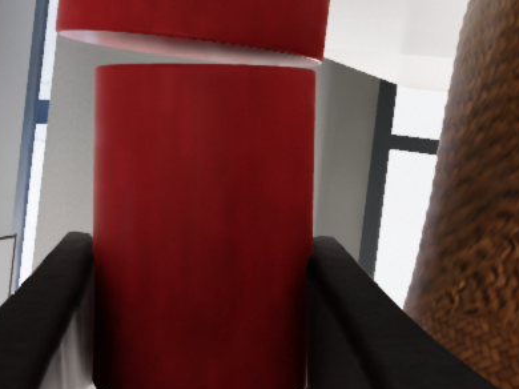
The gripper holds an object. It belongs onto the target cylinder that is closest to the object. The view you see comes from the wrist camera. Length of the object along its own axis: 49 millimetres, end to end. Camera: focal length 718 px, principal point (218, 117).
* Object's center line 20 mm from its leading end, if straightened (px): (190, 192)
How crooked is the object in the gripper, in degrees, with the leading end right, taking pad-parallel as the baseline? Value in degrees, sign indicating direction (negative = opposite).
0
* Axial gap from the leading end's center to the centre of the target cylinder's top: 3.1 mm
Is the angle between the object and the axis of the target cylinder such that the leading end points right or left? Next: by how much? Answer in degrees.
6° left
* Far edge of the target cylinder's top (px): (190, 58)
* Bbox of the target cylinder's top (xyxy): [54, 29, 322, 67]
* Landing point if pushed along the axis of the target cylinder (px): (207, 49)
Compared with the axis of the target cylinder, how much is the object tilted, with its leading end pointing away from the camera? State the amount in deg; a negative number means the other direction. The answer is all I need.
0
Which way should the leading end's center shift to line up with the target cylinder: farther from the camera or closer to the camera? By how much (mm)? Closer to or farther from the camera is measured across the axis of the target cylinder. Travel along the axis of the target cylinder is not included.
Can't tell exactly from this view: somewhere between 0.0 mm and 14.0 mm farther. A closer look or another angle would help.
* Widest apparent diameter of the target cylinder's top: 270 px
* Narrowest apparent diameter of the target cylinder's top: 20 px
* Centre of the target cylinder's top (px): (189, 50)
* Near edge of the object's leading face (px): (207, 63)
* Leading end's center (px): (205, 68)
